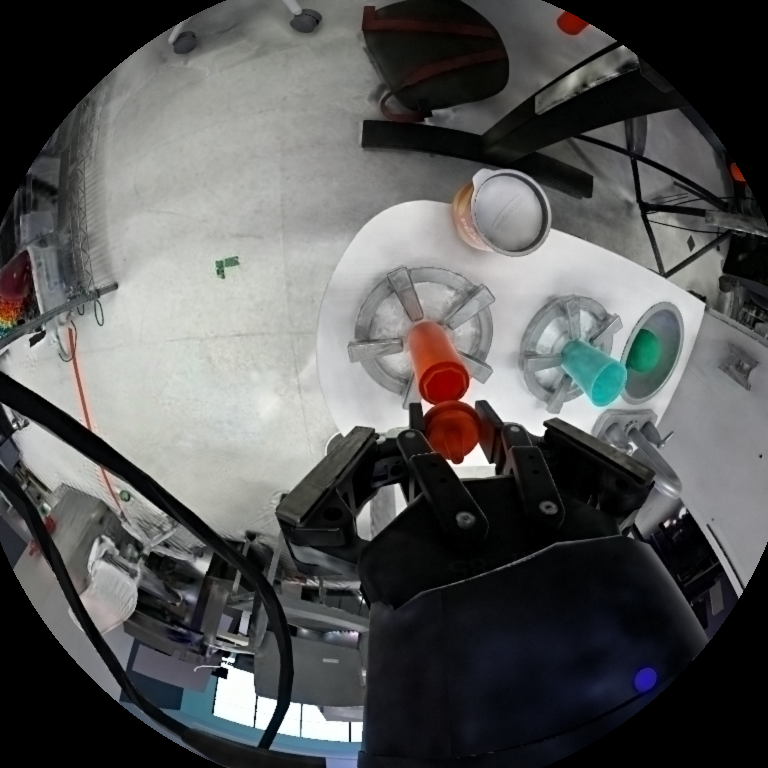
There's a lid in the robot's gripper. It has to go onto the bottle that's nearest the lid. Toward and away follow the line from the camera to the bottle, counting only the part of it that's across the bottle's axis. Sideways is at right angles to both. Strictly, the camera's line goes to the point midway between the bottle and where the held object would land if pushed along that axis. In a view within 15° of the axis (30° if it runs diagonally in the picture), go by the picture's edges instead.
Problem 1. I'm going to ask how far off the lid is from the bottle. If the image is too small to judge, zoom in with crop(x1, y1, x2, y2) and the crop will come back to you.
crop(340, 310, 540, 510)
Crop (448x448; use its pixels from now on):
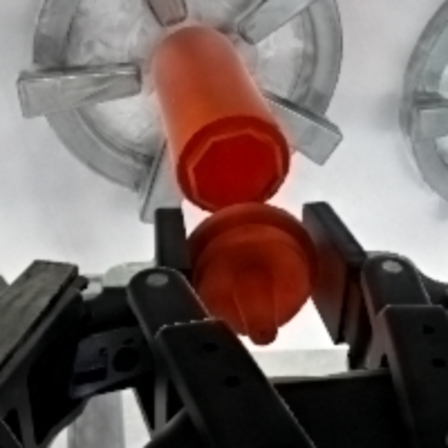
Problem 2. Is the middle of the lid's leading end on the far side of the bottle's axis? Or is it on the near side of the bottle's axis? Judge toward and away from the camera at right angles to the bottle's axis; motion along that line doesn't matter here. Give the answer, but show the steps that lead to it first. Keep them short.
Leading end at (247, 265), bottle at (237, 173)
Gap along the axis ≈ 33.4 mm
Pushed straight on, it lands at (222, 194)
Its miss has a component of 14.3 px to the far side
Scale that way ≈ 2.81 px/mm
Offset = 14.3 / 2.81 = 5.1 mm
Final answer: far side
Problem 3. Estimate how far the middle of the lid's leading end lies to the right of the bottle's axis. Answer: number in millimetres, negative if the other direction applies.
-6.2
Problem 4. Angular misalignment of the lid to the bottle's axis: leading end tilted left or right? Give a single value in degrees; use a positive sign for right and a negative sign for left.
0
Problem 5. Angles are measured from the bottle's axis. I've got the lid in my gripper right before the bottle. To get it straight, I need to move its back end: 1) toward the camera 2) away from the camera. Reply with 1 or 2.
2
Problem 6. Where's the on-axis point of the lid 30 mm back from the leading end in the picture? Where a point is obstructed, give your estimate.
(268, 329)
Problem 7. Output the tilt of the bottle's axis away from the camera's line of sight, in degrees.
34°
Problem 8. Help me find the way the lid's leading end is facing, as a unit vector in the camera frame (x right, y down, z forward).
[0.06, -0.32, 0.95]
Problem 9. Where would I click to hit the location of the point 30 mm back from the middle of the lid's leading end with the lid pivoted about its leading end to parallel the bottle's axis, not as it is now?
(275, 350)
